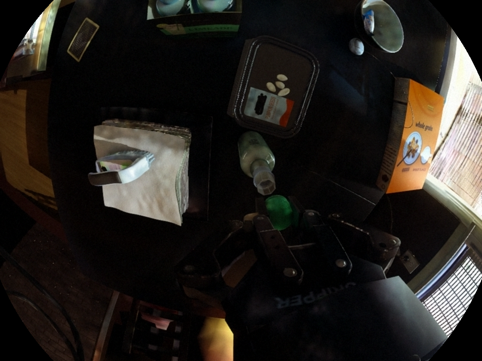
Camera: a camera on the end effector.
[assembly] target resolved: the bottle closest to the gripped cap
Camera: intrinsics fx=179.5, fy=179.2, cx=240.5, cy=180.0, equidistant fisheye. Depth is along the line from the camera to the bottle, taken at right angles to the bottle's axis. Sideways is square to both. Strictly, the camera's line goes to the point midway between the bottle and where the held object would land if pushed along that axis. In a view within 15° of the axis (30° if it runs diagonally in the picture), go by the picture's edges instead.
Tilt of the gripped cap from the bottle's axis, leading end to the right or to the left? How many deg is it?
1° right
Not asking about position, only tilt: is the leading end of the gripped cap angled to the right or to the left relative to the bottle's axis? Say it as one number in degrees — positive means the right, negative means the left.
1
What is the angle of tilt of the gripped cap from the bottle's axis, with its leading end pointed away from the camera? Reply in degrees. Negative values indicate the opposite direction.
3
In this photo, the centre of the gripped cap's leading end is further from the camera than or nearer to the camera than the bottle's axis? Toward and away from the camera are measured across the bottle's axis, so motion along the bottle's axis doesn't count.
further
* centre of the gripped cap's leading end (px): (275, 206)
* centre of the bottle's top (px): (266, 187)
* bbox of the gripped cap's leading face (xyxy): [262, 194, 288, 216]
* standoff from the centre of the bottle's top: 27.3 mm
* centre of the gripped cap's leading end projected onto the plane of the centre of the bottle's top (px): (269, 190)
